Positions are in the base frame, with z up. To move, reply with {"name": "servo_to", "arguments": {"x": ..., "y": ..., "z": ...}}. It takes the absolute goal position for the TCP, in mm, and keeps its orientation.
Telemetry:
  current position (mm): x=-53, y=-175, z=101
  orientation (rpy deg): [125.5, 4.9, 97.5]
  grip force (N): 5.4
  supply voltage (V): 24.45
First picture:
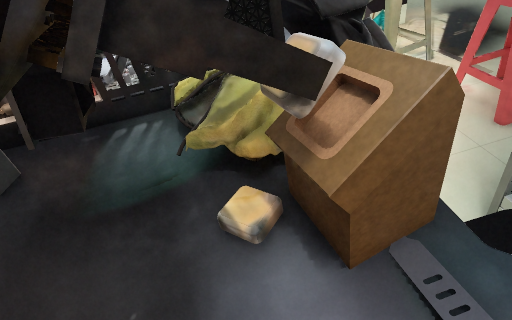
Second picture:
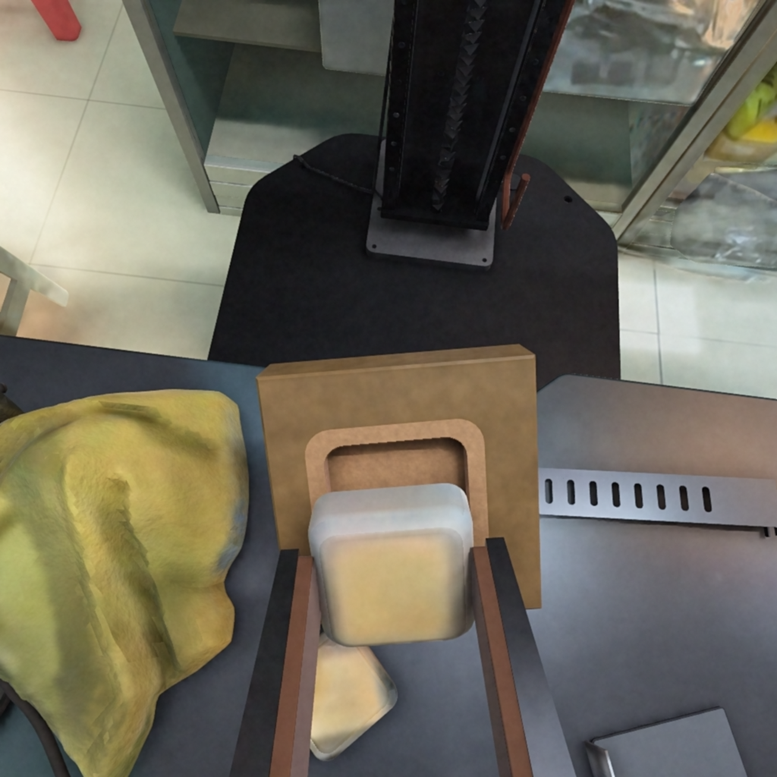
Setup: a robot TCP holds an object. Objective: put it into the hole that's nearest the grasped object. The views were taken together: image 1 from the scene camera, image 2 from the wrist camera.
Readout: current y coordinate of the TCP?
-175
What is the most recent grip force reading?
5.4 N
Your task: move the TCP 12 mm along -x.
{"name": "servo_to", "arguments": {"x": -65, "y": -175, "z": 101}}
